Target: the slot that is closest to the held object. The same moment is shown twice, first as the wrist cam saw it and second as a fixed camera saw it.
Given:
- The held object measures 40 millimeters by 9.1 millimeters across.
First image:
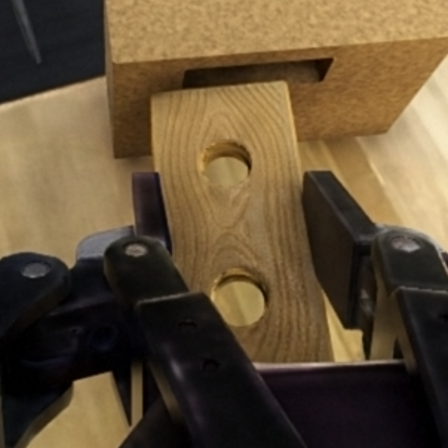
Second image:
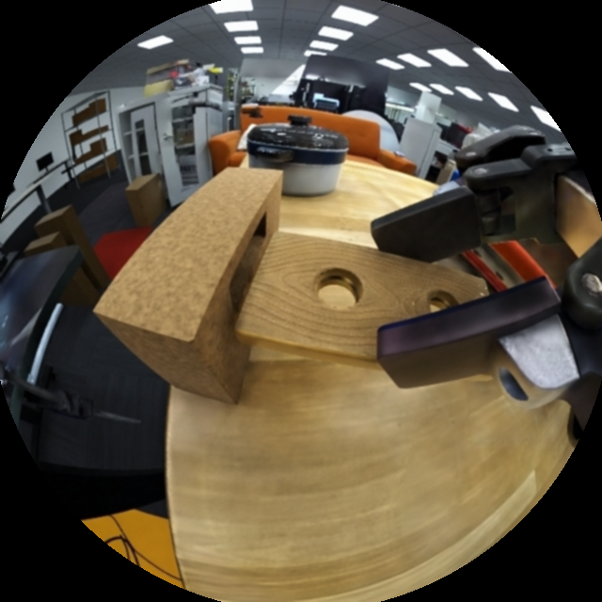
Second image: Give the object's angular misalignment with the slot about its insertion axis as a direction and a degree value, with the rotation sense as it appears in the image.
anticlockwise 9 deg
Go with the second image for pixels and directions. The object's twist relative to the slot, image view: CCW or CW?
CCW
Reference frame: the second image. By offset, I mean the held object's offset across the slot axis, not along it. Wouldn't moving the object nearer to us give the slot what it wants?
No
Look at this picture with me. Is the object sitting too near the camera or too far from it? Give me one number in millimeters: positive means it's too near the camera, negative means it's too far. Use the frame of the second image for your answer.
+9.5 mm
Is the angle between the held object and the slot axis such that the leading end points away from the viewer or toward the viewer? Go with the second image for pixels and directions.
away
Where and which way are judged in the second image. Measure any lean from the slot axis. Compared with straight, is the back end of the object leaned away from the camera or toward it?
Toward the camera
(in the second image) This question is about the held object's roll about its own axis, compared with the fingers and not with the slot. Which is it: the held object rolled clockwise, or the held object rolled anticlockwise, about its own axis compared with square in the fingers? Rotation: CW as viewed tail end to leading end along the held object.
anticlockwise
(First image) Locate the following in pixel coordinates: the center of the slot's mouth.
[256, 76]
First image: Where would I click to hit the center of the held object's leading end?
[218, 93]
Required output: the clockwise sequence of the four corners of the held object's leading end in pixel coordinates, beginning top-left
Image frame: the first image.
[149, 90], [286, 78], [284, 95], [153, 107]
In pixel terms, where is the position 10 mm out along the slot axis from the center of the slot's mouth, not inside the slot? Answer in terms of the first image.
[262, 104]
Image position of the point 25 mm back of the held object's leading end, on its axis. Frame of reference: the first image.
[225, 167]
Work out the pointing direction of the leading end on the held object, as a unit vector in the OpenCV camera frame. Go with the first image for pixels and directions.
[-0.02, -0.83, 0.56]
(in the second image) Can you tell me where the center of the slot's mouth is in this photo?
[251, 254]
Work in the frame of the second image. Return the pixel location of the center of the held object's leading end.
[255, 280]
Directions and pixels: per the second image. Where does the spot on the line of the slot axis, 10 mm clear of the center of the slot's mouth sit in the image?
[278, 258]
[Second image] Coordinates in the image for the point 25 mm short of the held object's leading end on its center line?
[333, 294]
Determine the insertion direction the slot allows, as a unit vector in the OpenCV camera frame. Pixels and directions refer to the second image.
[-0.99, -0.16, -0.02]
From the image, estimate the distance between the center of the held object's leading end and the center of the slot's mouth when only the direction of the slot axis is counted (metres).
0.0050 m
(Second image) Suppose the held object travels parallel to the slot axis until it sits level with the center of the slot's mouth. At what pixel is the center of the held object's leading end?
[241, 277]
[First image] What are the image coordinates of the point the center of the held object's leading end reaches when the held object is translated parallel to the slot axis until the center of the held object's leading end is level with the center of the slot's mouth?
[215, 78]
